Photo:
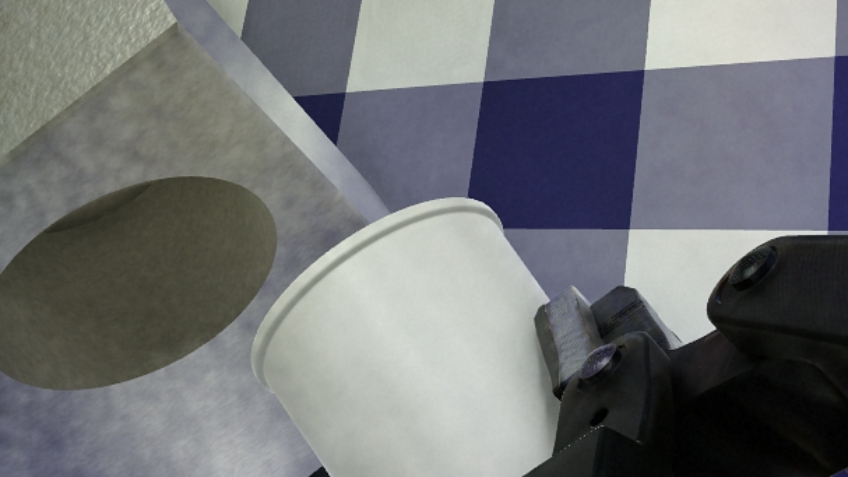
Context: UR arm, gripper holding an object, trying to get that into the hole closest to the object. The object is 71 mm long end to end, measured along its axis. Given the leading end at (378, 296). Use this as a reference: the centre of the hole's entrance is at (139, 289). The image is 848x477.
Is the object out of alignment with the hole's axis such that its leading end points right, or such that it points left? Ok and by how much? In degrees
Left, 0.7°
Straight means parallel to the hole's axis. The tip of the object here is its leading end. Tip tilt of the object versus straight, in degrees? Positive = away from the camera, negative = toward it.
-4.5°
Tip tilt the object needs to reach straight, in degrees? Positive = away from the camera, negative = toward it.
+4.5°
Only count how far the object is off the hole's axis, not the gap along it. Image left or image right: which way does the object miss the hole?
Image right
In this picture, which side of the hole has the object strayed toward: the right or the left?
It has strayed toward the right.
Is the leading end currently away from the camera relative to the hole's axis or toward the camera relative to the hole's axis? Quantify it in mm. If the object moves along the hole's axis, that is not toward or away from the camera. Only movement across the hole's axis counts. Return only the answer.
Away, 7 mm
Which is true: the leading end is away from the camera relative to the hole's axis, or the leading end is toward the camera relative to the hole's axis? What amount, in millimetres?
Away, 7 mm
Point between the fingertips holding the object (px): (484, 430)
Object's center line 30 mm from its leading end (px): (480, 447)
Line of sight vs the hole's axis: 52.6°
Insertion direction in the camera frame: [-0.51, -0.68, 0.52]
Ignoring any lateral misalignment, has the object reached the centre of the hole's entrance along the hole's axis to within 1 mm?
No
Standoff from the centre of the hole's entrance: 20 mm
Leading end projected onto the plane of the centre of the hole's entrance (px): (323, 214)
